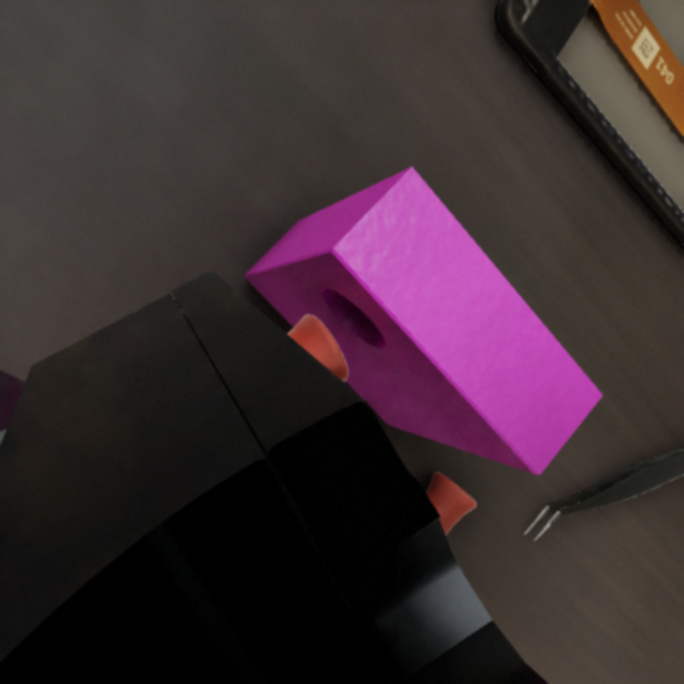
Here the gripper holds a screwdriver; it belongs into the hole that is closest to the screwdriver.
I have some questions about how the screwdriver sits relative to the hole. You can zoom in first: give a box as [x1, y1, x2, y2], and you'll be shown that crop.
[260, 260, 400, 400]
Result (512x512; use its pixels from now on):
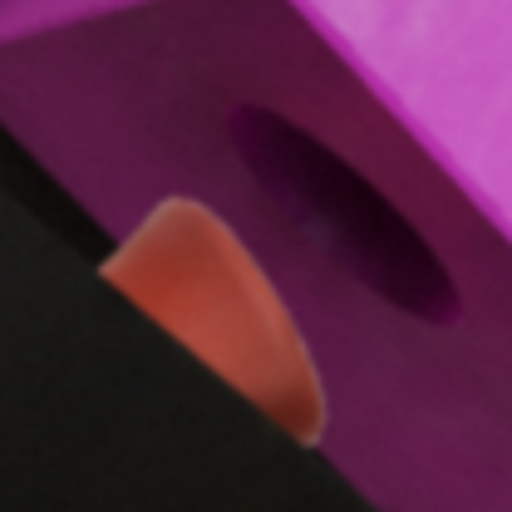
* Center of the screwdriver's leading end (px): (252, 315)
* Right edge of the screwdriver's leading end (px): (327, 436)
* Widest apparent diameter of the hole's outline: 315 px
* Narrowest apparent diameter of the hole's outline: 82 px
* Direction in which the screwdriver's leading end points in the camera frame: [0.83, -0.50, 0.24]
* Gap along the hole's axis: 7 mm
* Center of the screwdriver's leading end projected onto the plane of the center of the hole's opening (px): (332, 228)
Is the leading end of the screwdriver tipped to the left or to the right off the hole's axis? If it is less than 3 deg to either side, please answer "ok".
Right
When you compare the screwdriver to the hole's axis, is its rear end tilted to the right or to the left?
Left
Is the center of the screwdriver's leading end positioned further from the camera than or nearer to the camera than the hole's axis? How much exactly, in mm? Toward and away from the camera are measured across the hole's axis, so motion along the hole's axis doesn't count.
Further, 3 mm
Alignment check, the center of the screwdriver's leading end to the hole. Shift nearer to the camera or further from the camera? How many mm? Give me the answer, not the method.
Nearer, 3 mm
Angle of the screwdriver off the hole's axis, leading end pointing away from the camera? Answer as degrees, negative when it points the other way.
2
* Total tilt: 16 deg
